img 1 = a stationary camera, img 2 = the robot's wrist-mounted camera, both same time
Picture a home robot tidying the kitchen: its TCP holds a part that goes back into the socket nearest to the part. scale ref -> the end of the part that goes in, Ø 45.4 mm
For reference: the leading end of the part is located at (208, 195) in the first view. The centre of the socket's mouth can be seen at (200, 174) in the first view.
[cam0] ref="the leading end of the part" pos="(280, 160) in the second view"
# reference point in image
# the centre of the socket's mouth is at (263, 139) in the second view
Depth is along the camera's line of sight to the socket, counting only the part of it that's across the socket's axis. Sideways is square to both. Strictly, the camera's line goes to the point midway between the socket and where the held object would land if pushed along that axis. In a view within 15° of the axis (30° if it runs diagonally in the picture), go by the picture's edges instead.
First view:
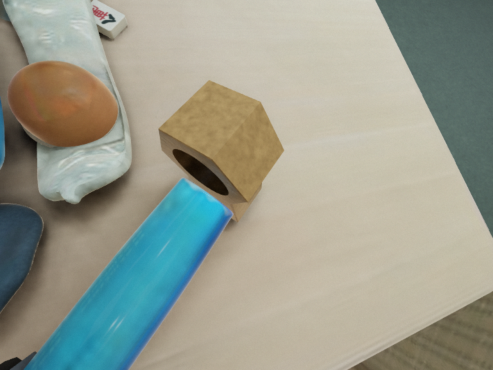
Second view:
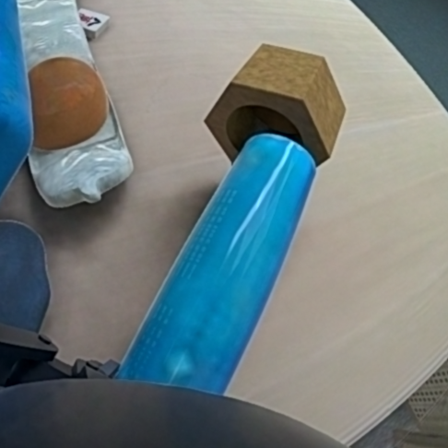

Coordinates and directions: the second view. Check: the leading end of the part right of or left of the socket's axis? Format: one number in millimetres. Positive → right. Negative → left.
14.3
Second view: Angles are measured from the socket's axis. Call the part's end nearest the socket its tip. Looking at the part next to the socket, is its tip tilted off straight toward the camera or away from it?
Its tip is tilted off toward the camera.
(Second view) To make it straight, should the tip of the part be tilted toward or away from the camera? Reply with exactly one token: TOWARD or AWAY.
AWAY
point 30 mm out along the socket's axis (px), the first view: (172, 207)
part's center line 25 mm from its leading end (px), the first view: (185, 226)
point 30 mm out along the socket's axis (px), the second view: (243, 175)
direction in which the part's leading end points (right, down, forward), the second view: [0.40, -0.76, 0.52]
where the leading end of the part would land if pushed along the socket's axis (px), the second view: (285, 149)
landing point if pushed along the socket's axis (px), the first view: (216, 185)
